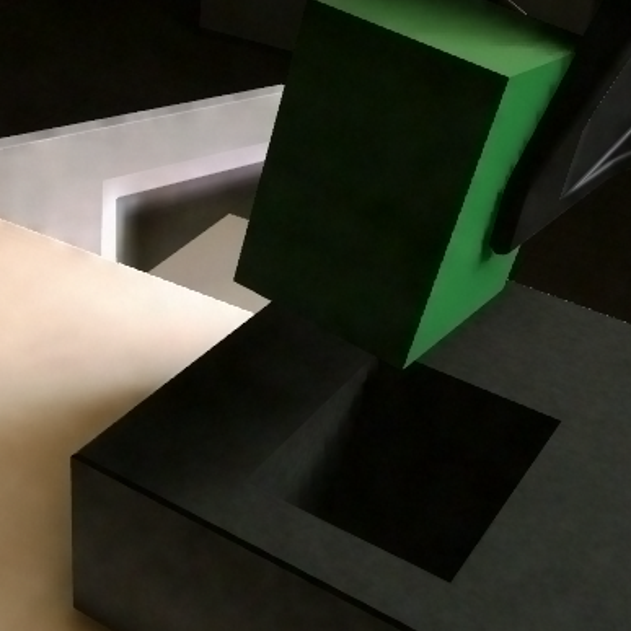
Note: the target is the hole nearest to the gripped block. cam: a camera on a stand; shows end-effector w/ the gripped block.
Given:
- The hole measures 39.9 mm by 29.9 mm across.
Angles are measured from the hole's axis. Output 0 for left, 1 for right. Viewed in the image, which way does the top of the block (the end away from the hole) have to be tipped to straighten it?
0

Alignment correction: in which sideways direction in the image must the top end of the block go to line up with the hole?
Left

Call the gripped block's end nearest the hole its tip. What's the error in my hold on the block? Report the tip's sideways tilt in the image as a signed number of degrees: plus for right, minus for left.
-8°

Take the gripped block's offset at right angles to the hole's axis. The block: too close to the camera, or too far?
Too far

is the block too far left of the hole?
yes

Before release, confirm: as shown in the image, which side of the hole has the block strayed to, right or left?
Left

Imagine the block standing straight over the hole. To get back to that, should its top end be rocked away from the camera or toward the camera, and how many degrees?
Toward the camera, 5 degrees.

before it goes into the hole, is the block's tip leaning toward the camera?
yes

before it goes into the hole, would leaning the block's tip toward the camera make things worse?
yes
